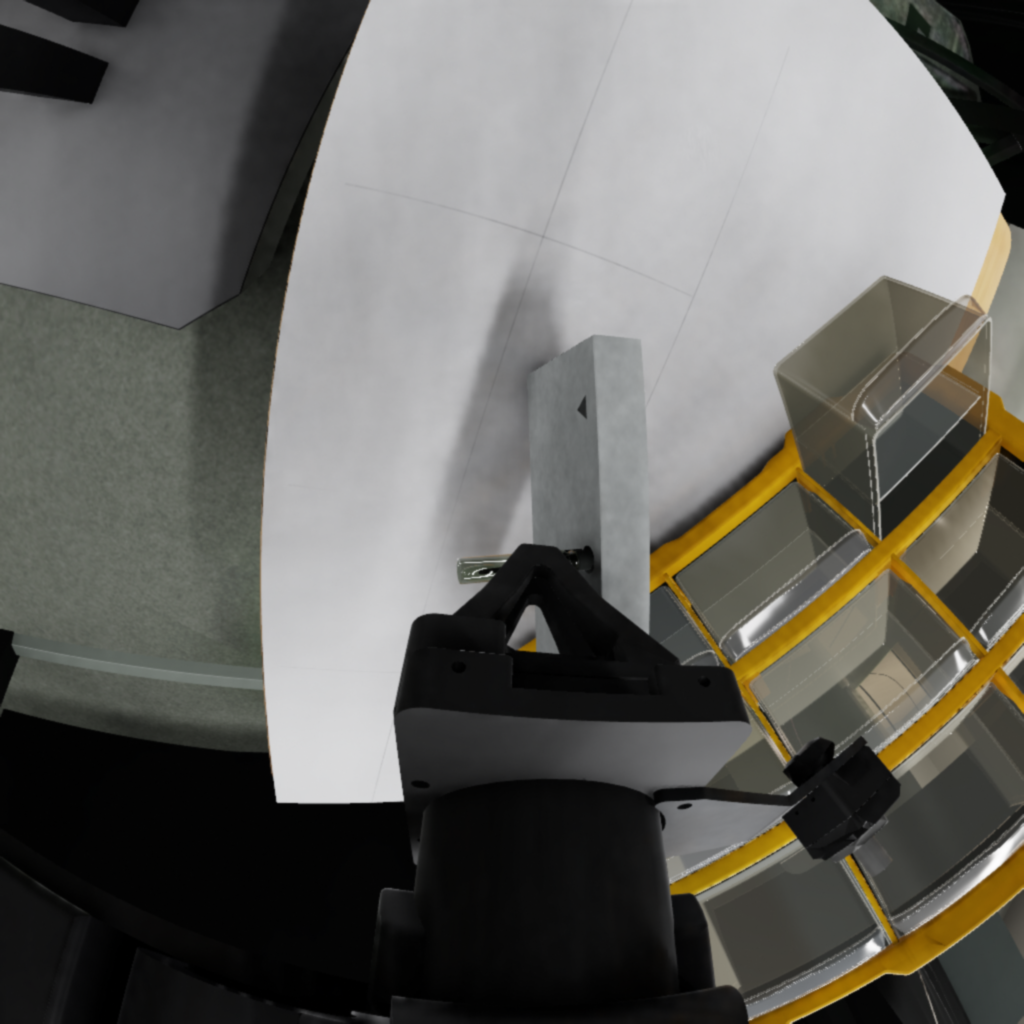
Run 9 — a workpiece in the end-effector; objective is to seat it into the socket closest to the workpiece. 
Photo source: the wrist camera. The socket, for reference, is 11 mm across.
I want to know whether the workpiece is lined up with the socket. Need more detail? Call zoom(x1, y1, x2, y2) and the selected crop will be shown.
zoom(540, 500, 640, 600)
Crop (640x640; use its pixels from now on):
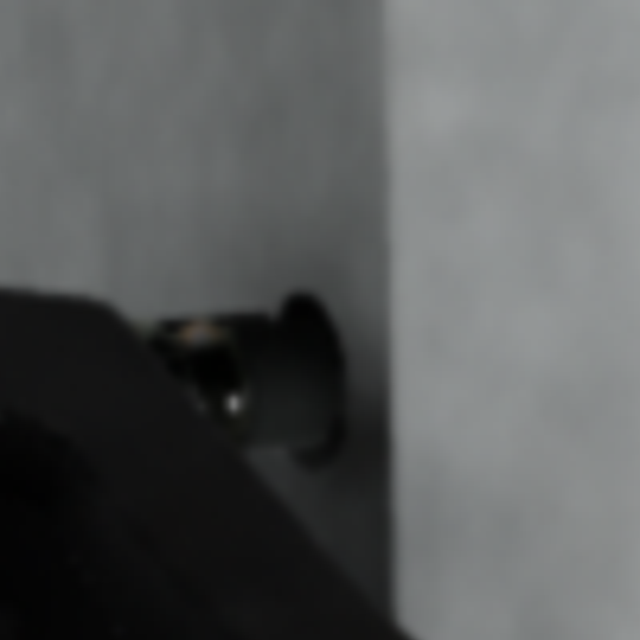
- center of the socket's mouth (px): (307,381)
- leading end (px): (316,381)
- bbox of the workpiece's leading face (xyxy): [289, 315, 343, 446]
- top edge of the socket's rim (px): (298,290)
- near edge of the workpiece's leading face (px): (343,378)
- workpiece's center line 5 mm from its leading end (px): (239,388)
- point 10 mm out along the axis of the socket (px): (155,396)
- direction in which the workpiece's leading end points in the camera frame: [0.96, -0.06, 0.27]

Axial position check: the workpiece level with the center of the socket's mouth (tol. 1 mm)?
yes
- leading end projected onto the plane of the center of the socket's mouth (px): (324,380)

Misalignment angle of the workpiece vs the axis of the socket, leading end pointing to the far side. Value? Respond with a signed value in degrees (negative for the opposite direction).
-1

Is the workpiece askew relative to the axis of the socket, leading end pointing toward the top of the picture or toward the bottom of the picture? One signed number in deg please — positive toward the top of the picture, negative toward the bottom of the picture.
0

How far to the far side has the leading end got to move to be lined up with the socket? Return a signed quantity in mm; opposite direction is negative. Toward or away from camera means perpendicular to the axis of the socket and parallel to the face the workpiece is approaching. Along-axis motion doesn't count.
2.4

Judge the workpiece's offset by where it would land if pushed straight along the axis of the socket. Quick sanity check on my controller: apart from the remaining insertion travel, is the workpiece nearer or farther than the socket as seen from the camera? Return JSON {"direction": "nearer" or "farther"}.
{"direction": "nearer"}
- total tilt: 1°
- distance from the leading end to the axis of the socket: 2.4 mm
